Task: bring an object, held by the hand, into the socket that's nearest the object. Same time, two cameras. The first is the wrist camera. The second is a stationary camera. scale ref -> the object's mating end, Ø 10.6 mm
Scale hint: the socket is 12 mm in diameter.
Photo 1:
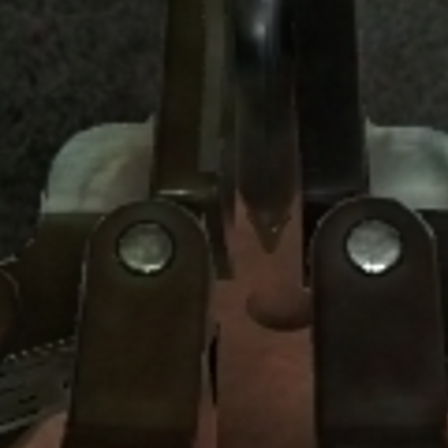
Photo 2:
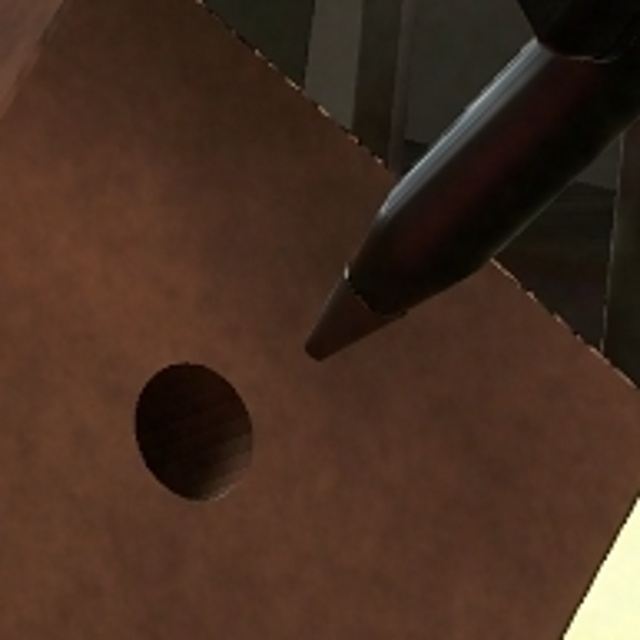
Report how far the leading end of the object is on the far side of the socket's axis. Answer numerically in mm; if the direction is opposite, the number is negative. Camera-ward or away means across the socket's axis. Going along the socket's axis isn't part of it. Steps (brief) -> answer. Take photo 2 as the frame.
Photo 2: leading end at (314,350), socket at (194,431)
Photo 1: leading end at (269,248), socket at (283,307)
Let g be the gap along the axis, d the offset away from photo 2's camera, and s the offset downward in photo 2
s ≈ -2.7 mm
In photo 2 it looks 11.9 mm out along the axis: 0.58 g + 0.82 d = 11.9
In photo 1 it looks 8.8 mm out along the axis: 0.78 g - 0.23 d + 0.58 s = 8.8
Solving: g = 14.5 mm, d = 4.2 mm
Answer: 4.2

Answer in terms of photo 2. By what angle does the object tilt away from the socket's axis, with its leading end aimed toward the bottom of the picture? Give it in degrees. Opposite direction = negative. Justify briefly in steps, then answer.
Leading end at (314,350)
30 mm back along its center line: (512,151)
If it were straight, that would be at (517,270)
The difference has a component of 113.2 px toward the top of the picture
At about 12.28 px/mm, that's 113.2 / 12.28 = 9.2 mm
Its tail end leans asin(9.2 / 30) = 18° that way, so its leading end points toward the bottom of the picture
Answer: 18

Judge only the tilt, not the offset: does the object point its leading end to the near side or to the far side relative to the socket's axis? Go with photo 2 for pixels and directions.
Near side

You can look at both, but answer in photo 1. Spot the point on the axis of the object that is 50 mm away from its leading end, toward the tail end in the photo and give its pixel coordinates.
(265,24)

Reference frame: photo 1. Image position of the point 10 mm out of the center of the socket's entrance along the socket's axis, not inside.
(288,258)

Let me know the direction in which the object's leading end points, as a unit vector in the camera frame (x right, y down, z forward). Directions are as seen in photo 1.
[0.07, 0.73, 0.68]

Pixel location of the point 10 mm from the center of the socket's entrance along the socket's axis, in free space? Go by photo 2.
(258,407)

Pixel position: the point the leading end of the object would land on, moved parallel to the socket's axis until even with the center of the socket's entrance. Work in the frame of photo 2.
(221,387)

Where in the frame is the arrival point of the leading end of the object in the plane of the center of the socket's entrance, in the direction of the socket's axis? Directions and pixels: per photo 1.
(261,321)
